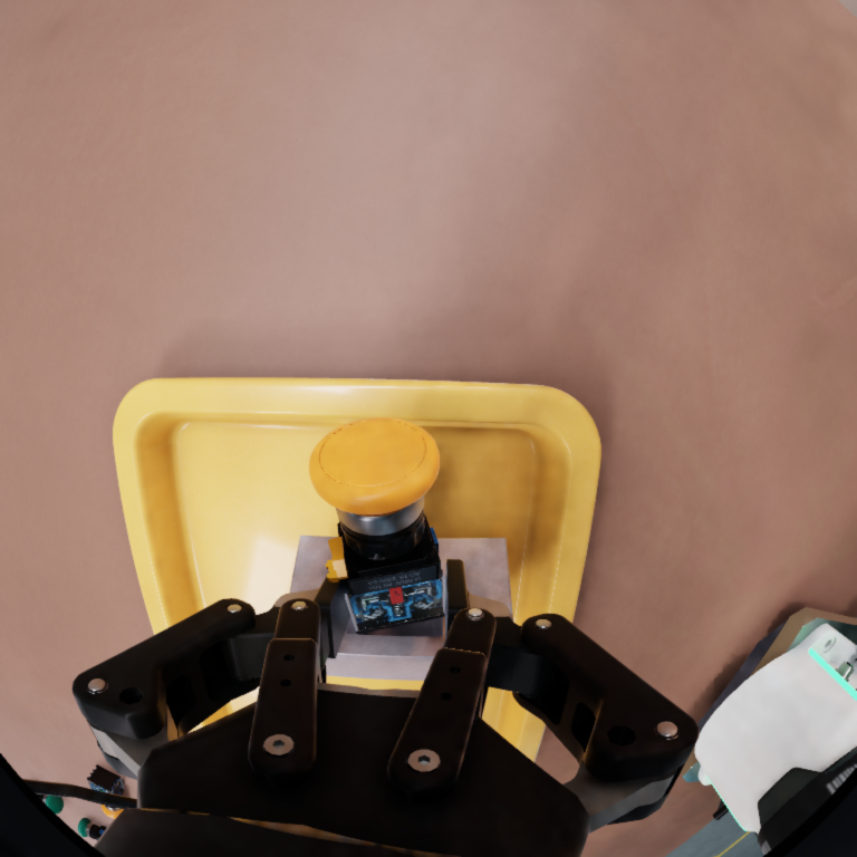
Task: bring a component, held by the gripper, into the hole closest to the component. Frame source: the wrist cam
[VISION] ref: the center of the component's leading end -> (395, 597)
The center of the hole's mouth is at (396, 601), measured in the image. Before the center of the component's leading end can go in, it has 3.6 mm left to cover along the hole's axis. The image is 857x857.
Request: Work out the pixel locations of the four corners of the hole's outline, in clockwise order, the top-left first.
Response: (353, 567), (442, 569), (443, 636), (346, 633)

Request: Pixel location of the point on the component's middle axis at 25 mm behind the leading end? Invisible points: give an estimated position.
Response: (389, 561)

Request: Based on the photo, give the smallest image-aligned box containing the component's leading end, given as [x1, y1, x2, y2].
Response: [348, 563, 446, 634]

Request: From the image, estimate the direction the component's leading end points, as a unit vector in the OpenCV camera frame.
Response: [0.04, 0.82, 0.58]

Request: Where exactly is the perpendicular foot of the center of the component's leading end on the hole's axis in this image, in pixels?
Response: (395, 598)

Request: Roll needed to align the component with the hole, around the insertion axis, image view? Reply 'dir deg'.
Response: cw 14

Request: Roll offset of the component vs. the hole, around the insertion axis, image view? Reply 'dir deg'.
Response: ccw 14

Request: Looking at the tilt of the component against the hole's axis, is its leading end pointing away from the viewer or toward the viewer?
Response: toward

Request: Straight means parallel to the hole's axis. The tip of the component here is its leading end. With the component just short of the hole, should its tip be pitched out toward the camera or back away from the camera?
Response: Back away from the camera

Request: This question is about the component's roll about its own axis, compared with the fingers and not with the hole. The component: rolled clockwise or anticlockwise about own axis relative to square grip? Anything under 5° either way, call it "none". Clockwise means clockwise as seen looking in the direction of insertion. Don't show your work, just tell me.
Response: anticlockwise

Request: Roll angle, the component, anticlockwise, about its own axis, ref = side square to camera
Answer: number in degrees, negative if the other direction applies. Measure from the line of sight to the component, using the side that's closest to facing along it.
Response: 3
